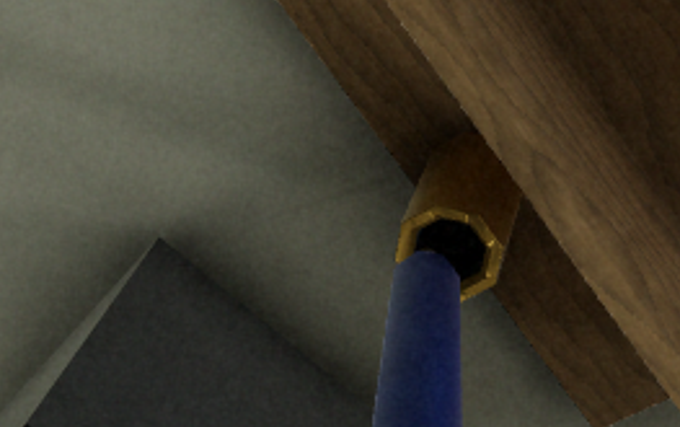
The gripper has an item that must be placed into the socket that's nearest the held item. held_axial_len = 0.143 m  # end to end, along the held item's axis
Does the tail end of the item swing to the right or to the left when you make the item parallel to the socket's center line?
left

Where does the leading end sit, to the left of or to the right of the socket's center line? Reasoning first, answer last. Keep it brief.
Leading end at (426, 255), socket at (448, 254)
Gap along the axis ≈ 0.7 mm
Pushed straight in, it lands at (427, 253)
Its miss has a component of 19.5 px to the left
Scale that way ≈ 6.2 px/mm
Offset = 19.5 / 6.2 = 3.1 mm
So: left

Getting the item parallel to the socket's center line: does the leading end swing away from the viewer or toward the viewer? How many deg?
16° toward

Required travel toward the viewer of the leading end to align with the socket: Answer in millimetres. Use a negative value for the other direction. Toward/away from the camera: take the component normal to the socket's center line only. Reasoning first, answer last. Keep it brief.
Leading end at (426, 255), socket at (448, 254)
Gap along the axis ≈ 0.7 mm
Pushed straight in, it lands at (427, 253)
Its miss has a component of 6.6 px away from the viewer
Scale that way ≈ 5.28 px/mm
Offset = 6.6 / 5.28 = 1.2 mm
So: +1.2
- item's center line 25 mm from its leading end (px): (423, 306)
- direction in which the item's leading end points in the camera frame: [0.01, -0.18, 0.98]
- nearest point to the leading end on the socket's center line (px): (447, 256)
